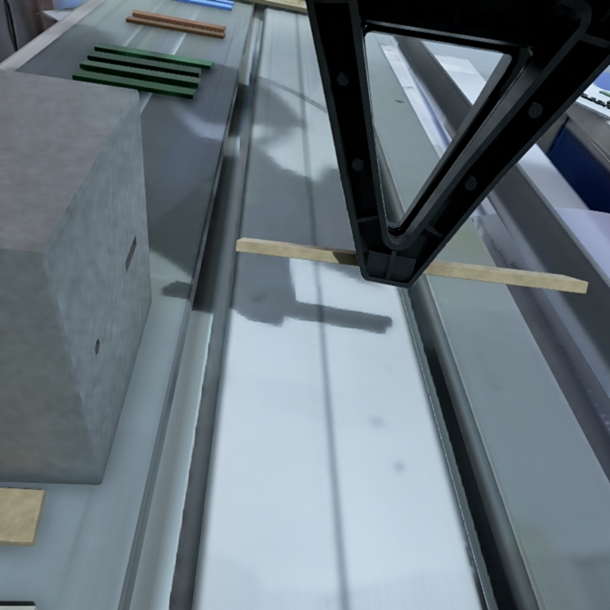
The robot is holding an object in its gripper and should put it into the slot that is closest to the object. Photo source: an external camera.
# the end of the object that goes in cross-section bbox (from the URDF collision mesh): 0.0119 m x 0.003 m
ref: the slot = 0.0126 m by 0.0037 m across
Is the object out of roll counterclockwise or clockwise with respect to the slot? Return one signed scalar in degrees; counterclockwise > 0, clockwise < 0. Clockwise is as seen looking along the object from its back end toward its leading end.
-31
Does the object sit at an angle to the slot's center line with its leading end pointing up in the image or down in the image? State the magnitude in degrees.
up, 1°
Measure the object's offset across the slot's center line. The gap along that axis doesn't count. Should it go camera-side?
No.
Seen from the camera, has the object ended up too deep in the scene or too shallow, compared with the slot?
Too shallow
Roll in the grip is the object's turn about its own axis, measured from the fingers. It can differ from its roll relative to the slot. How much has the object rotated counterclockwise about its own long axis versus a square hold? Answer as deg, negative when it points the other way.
-14
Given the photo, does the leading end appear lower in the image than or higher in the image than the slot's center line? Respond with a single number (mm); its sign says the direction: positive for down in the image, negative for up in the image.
-5.7
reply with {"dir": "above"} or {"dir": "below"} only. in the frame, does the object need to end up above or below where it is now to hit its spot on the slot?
{"dir": "below"}
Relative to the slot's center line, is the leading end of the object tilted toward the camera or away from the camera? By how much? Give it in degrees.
away, 13°
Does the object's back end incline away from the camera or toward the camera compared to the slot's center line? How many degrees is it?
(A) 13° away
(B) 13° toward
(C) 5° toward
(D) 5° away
B
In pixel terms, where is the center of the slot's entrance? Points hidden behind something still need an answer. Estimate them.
[131, 253]
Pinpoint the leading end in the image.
[238, 243]
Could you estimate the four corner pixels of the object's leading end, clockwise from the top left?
[233, 239], [243, 237], [242, 247], [232, 250]
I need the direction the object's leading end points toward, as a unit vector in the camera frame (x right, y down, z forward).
[-0.99, -0.13, 0.08]
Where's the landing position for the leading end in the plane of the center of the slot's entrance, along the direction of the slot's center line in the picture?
[130, 232]
